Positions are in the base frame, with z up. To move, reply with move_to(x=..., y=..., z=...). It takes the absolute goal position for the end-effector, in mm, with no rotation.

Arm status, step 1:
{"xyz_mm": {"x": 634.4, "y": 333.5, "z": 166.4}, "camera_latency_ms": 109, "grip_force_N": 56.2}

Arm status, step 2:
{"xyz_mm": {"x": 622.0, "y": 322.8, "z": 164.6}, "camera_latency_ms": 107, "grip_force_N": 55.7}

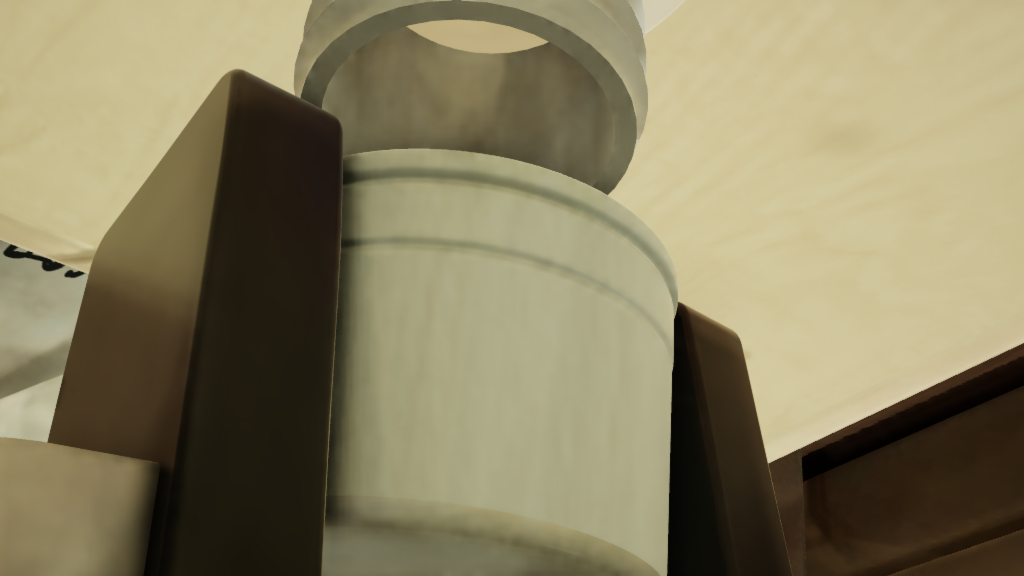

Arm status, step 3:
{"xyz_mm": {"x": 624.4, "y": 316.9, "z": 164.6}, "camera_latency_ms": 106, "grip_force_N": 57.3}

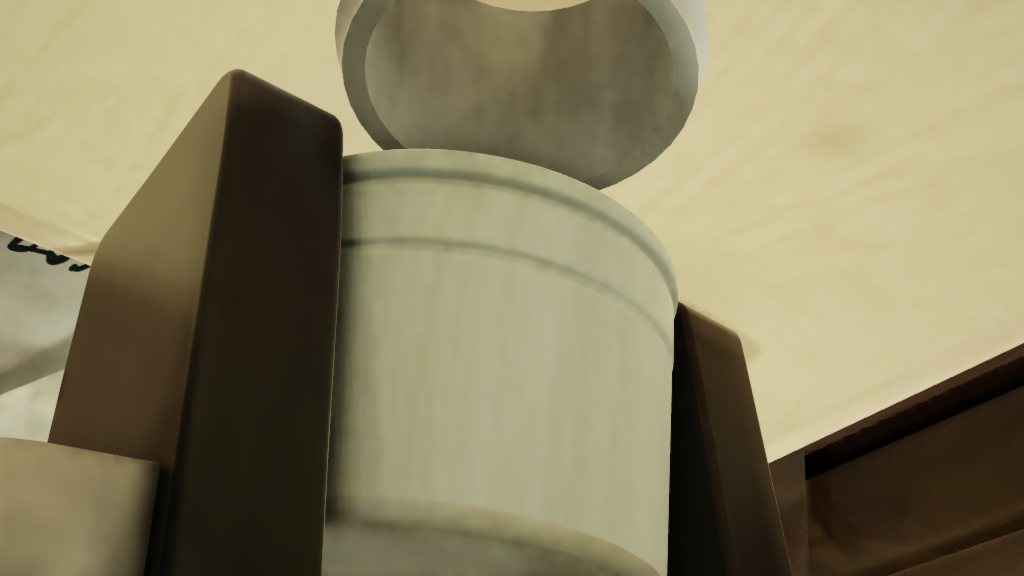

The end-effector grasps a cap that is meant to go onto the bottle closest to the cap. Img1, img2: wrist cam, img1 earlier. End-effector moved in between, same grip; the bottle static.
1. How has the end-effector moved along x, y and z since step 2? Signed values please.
{"x": 2.4, "y": -5.9, "z": 0.0}
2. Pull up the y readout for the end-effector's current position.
316.9 mm
